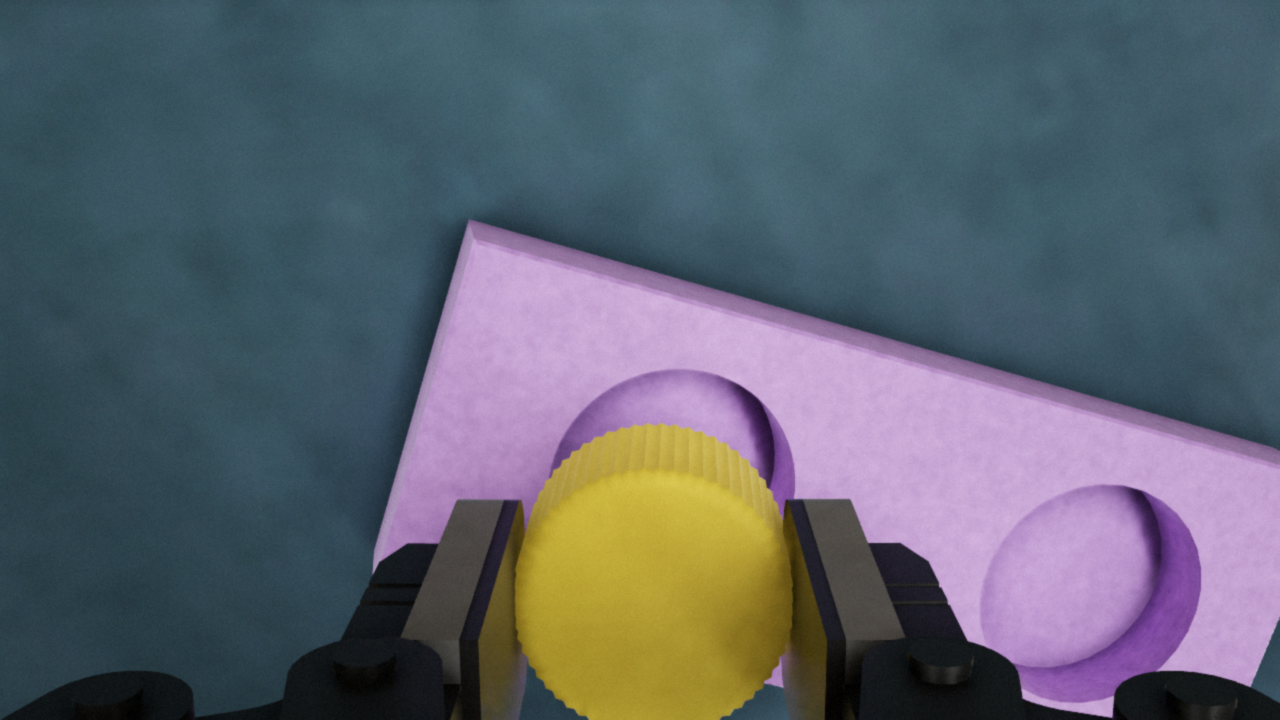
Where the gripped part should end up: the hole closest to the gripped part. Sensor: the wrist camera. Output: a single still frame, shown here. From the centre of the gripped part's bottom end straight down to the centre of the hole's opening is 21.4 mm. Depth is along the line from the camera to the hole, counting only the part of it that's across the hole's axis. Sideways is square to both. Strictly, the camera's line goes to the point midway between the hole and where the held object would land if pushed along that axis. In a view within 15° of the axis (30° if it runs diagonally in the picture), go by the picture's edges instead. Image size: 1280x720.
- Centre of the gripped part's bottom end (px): [656, 547]
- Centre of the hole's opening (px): [672, 490]
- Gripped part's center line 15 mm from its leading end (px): [653, 595]
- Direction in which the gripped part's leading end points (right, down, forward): [0.03, -0.21, 0.98]
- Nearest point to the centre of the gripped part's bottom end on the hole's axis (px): [705, 551]
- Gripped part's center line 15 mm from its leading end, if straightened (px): [679, 599]
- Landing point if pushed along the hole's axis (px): [629, 486]

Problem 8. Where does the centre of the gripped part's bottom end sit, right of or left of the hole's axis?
Left

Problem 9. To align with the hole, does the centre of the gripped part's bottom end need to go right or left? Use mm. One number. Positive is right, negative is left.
5

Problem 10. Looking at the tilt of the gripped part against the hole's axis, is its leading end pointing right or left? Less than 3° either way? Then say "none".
Right

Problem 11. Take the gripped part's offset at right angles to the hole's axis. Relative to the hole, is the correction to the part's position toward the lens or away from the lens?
Away from the lens

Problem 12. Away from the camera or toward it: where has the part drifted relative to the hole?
Toward it

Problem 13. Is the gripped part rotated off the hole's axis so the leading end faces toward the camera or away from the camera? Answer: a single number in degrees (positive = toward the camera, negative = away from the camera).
-6
